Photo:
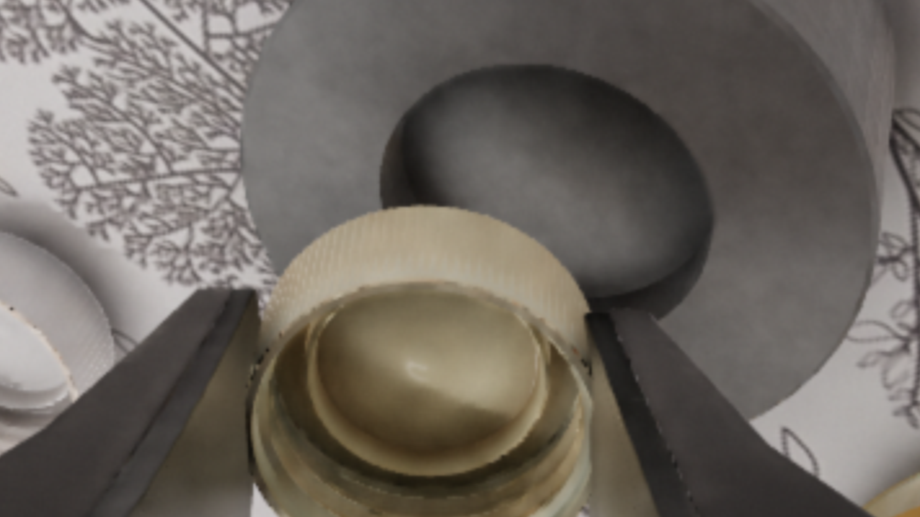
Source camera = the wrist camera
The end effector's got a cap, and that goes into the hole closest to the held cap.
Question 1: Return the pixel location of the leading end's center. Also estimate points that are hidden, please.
(427, 351)

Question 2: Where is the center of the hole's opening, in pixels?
(541, 210)

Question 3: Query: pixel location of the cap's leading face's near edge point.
(476, 209)

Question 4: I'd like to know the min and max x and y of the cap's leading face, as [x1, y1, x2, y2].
[260, 203, 595, 486]

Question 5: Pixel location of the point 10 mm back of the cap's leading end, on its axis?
(424, 415)

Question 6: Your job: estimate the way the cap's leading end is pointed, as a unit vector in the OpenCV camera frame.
[0.07, -0.45, 0.89]

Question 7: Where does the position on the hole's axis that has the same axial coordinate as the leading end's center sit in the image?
(495, 333)

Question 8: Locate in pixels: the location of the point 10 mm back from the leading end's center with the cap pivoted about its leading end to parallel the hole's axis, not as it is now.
(396, 423)

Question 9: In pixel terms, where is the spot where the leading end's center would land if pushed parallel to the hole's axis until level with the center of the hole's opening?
(479, 229)

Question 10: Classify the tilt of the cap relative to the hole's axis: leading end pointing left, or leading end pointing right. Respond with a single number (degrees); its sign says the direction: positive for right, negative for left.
-11

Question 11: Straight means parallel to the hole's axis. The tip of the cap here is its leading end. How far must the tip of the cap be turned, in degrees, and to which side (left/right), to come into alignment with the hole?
11 degrees, right

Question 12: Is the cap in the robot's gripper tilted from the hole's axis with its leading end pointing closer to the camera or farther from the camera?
Farther

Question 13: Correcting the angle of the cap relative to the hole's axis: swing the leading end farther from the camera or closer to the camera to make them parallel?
Closer

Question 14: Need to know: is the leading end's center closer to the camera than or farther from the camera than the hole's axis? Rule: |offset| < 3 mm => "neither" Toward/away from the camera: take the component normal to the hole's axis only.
Farther

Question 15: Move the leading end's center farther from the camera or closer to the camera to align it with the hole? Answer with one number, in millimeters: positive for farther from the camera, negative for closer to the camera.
-4.9
